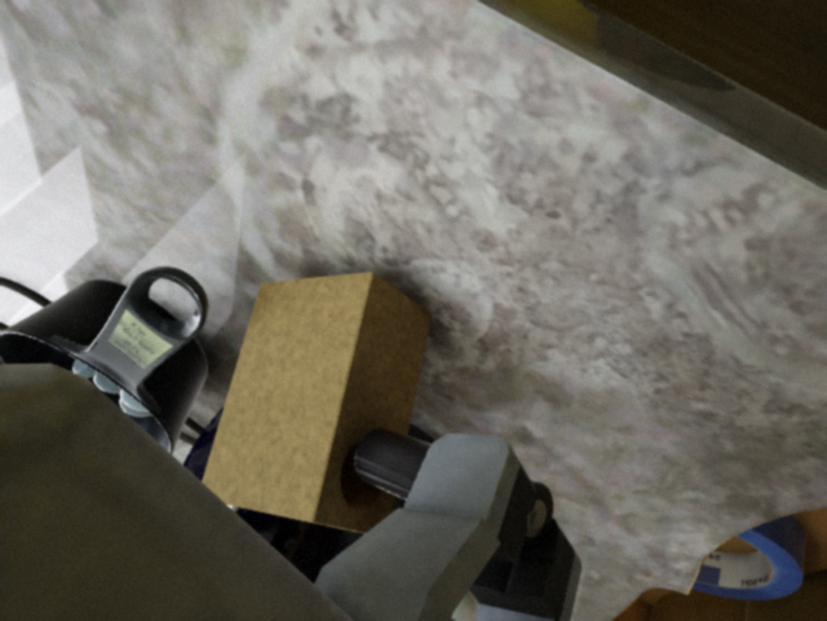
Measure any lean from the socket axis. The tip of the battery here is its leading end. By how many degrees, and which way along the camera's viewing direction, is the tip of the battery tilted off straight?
7° away from the camera

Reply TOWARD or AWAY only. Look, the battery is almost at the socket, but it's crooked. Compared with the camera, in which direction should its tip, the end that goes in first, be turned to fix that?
TOWARD

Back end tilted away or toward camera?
toward

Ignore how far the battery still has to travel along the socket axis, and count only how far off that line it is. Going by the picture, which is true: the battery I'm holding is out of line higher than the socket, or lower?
higher

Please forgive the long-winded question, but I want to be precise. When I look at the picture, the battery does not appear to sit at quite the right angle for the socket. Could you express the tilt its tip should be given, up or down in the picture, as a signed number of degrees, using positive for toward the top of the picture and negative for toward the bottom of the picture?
-10°

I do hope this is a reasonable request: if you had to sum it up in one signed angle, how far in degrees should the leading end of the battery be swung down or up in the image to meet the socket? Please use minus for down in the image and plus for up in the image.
-10°
